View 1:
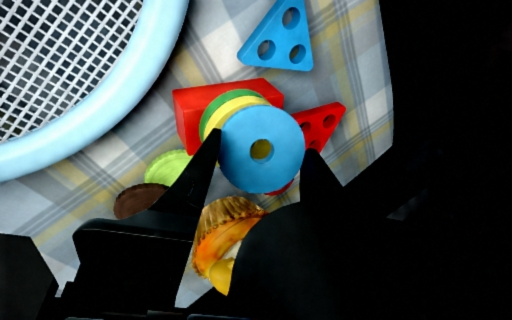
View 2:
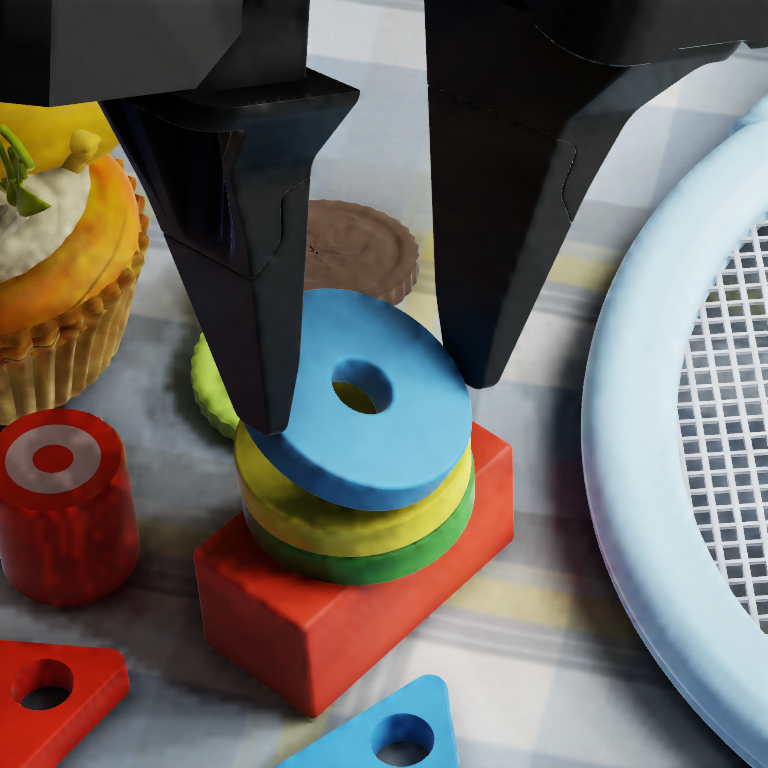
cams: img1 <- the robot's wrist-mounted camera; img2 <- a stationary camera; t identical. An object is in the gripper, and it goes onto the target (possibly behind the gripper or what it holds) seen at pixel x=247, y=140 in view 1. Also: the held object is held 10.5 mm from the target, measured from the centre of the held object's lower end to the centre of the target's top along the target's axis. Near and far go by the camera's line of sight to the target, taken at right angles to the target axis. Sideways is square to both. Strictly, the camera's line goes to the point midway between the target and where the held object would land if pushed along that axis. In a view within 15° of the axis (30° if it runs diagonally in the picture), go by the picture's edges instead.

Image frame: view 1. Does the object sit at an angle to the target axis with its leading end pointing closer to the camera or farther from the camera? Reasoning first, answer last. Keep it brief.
If it were straight, the object would be seen about 42° from end-on
It's seen about 16° from end-on
Its back end leans 42 - 16 = 26° closer to the camera, so its leading end points farther from the camera
Answer: farther
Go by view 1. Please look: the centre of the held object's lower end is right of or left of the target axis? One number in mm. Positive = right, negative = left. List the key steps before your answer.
Leading end at (259, 147), target at (247, 140)
Gap along the axis ≈ 10.5 mm
Pushed straight on, it lands at (251, 137)
Its miss has a component of 4.2 px right
Scale that way ≈ 1.87 px/mm
Offset = 4.2 / 1.87 = 2.2 mm
Answer: 2.2
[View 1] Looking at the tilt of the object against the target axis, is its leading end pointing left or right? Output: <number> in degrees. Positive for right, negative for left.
0
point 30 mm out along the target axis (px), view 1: (273, 172)
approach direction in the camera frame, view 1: [-0.41, -0.55, 0.72]
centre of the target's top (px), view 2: (351, 439)
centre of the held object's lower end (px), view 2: (345, 410)
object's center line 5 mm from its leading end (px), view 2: (356, 394)
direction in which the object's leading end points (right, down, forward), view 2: [-0.40, 0.57, 0.72]
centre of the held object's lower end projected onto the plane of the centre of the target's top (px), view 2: (348, 448)
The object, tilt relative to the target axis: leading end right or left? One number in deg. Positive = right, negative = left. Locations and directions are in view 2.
-26
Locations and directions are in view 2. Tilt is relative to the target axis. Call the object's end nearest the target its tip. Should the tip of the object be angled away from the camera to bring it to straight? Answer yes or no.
no
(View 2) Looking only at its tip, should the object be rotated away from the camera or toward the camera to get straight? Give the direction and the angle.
Toward the camera, 6°
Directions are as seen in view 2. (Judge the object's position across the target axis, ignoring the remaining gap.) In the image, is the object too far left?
Yes
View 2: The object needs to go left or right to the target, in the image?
Right
